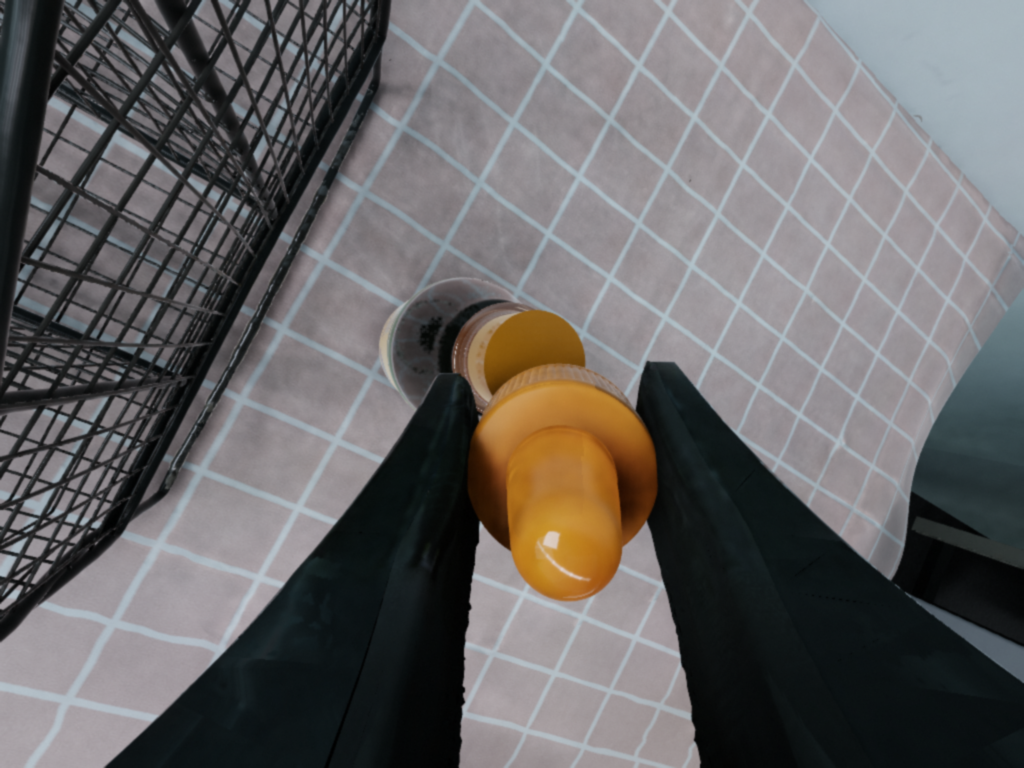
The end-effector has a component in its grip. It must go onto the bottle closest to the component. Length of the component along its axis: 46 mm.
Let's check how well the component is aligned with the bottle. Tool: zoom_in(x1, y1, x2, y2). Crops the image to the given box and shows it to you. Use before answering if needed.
zoom_in(370, 120, 950, 700)
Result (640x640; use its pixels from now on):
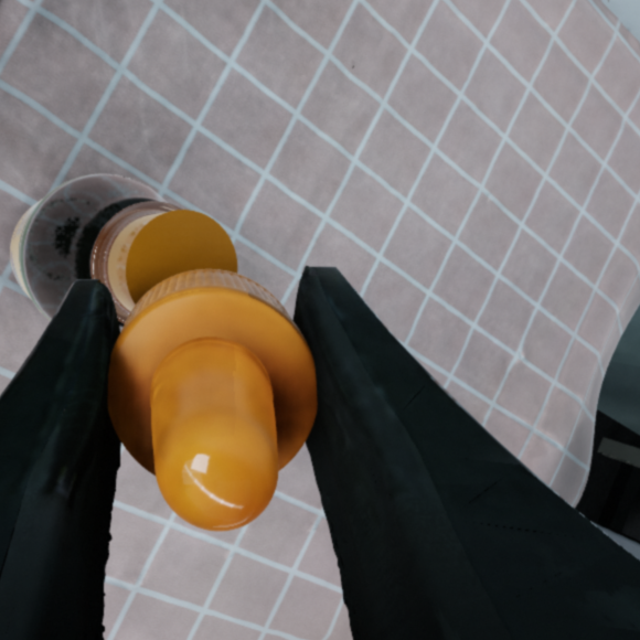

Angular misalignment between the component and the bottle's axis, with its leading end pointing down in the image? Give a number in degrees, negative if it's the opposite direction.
-9

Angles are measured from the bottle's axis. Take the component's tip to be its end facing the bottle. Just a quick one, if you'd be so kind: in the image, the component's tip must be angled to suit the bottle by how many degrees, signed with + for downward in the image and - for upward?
+9°

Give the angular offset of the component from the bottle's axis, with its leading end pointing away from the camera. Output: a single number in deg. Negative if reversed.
22

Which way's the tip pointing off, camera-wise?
Away from the camera.
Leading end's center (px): (207, 358)
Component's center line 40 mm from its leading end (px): (213, 462)
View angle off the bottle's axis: 22°
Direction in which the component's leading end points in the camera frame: [0.09, -0.12, 0.99]
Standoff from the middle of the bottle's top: 0.019 m
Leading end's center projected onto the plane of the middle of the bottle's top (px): (170, 339)
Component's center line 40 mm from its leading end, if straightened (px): (373, 444)
